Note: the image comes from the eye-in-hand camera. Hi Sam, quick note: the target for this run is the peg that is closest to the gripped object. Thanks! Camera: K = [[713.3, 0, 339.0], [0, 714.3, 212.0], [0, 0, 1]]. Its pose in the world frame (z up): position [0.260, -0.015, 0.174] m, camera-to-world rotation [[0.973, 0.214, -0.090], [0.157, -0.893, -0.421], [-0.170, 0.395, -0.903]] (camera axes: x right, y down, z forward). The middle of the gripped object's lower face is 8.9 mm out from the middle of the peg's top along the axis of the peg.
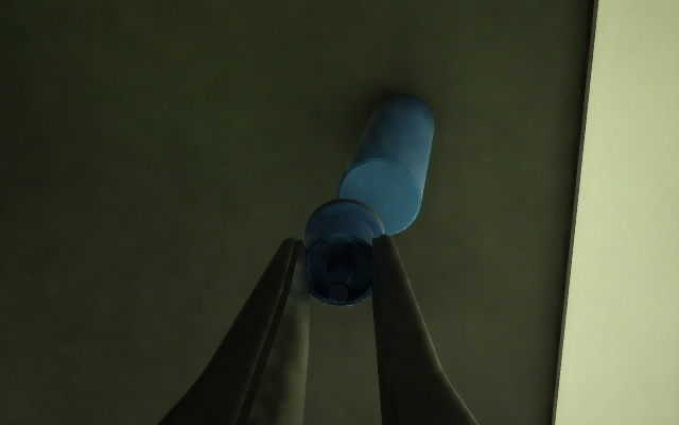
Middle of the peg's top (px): (378,198)
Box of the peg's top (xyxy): [337, 159, 421, 237]
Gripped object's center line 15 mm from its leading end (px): (340,272)
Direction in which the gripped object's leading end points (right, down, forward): [0.05, -0.37, 0.93]
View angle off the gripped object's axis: 24 deg
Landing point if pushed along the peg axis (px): (352,215)
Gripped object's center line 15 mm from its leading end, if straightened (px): (329,274)

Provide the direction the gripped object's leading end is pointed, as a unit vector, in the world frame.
[-0.11, -0.05, -0.99]

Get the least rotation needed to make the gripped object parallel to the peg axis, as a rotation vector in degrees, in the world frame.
[3, -7, 0]

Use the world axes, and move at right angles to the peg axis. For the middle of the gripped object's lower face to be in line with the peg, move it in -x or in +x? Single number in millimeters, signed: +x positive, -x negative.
4.4

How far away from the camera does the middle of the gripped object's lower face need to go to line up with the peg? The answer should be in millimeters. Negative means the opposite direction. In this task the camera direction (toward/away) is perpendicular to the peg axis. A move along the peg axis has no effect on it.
-5.0

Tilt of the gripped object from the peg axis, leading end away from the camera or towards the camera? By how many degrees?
4 deg away

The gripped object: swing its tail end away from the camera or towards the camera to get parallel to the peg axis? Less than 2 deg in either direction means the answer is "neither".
Away

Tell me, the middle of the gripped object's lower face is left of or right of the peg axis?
Left

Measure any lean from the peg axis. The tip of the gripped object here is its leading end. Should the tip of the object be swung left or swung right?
It should be swung right.

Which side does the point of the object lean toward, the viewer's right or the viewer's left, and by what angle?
The viewer's left, 6°
